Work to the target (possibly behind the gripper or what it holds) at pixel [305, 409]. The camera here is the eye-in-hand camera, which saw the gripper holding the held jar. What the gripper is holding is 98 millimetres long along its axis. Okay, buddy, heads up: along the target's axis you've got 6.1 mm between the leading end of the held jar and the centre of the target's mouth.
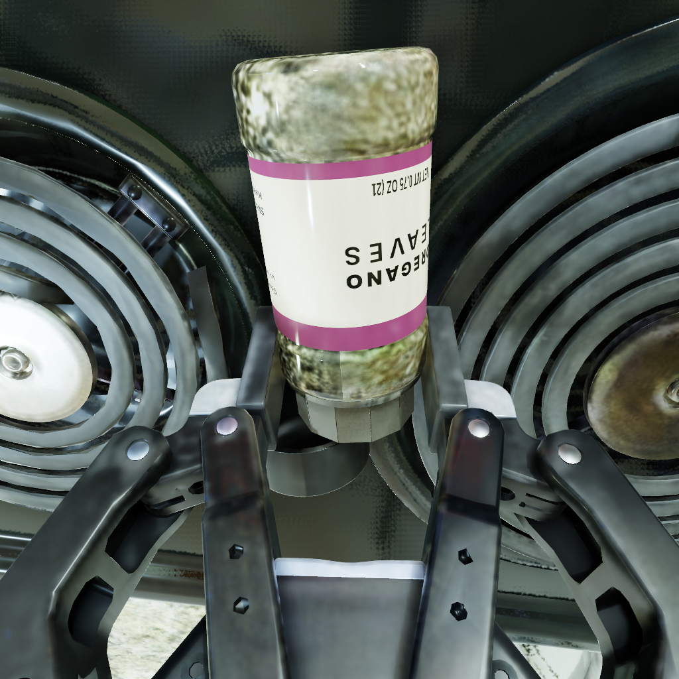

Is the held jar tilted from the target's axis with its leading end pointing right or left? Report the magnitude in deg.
0.2 degrees right
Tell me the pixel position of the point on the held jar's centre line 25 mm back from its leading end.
[351, 337]
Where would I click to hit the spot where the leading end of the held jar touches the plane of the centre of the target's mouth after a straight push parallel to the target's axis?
[357, 417]
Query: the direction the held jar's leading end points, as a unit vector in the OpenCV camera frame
[0.07, 0.84, 0.53]
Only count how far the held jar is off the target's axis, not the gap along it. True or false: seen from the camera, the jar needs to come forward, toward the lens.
False
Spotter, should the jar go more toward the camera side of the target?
No
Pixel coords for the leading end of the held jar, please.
[356, 402]
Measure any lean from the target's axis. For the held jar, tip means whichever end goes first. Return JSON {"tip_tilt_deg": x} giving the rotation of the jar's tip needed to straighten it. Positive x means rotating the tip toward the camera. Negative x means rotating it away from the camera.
{"tip_tilt_deg": 3.8}
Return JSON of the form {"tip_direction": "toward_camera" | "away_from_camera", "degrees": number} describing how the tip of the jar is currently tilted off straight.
{"tip_direction": "away_from_camera", "degrees": 3.8}
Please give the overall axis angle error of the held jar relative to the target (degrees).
3.8
